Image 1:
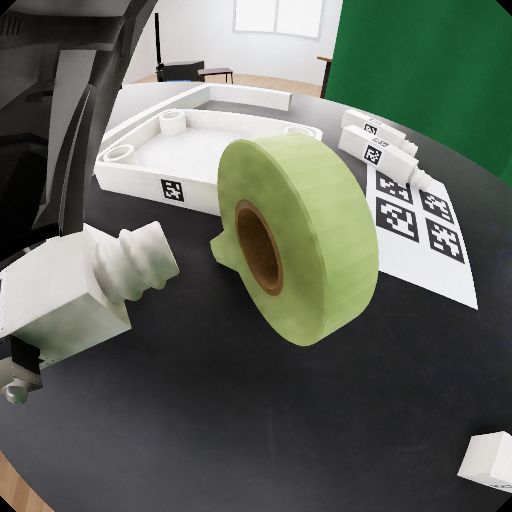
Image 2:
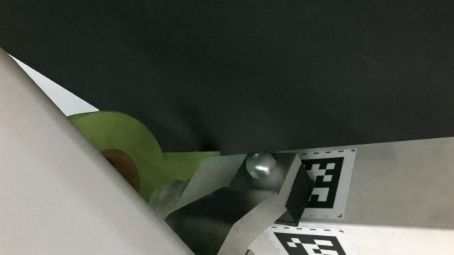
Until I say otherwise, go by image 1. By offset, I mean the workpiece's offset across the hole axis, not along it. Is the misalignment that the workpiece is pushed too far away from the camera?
Yes

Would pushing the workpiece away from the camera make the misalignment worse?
Yes

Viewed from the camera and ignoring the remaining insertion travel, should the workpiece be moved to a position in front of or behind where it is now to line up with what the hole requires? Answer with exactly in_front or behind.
in_front

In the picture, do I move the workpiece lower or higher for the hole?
Move it lower in the picture.

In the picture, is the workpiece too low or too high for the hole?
It's too high in the picture.

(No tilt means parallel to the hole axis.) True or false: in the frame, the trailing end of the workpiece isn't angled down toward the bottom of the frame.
False

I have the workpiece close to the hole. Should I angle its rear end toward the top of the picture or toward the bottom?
Top
